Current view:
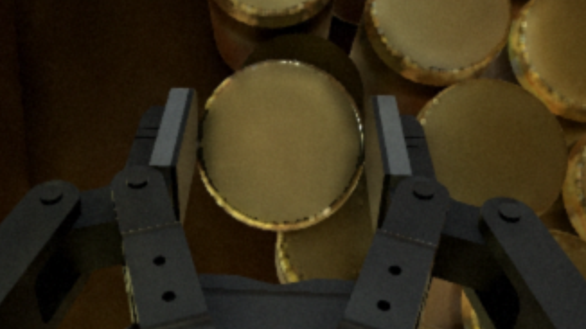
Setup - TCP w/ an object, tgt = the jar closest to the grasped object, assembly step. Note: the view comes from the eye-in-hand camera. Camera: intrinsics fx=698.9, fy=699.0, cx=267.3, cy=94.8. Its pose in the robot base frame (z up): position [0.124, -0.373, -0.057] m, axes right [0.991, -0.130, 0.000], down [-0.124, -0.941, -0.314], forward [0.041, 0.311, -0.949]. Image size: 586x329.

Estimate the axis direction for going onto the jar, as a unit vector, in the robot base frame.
[0.00, 0.00, -1.00]
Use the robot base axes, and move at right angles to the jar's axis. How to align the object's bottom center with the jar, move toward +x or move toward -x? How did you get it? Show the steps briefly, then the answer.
Move to the right ≈ 4.1 mm, along [0.97, -0.24, 0.00]
Move away from the viewer ≈ 22.3 mm, along [0.24, 0.97, 0.00]
x: 4.1 × 0.97 + 22.3 × 0.24 = 9.3 mm
So: +x
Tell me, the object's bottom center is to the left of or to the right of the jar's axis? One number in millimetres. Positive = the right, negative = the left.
-4.1
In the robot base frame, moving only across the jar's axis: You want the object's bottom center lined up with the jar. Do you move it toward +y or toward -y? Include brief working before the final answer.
Move to the right ≈ 4.1 mm, along [0.97, -0.24, 0.00]
Move away from the viewer ≈ 22.3 mm, along [0.24, 0.97, 0.00]
y: 4.1 × -0.24 + 22.3 × 0.97 = 20.6 mm
So: +y
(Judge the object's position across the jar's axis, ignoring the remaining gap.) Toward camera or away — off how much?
22.3 mm toward the camera.
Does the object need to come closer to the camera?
No.
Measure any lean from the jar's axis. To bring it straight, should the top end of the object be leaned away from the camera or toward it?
Lean it 9 degrees away from the camera.
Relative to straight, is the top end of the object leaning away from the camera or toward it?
It leans 9 degrees toward the camera.
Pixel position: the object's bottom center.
(280, 145)
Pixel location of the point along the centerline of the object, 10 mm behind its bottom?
(280, 142)
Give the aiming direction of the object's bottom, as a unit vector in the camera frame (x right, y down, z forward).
[0.01, 0.16, 0.99]
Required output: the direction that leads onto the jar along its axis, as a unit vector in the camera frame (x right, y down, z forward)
[0.00, 0.31, 0.95]
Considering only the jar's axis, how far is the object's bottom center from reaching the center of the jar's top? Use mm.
14.3 mm
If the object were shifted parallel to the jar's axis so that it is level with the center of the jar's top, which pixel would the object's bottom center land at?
(279, 156)
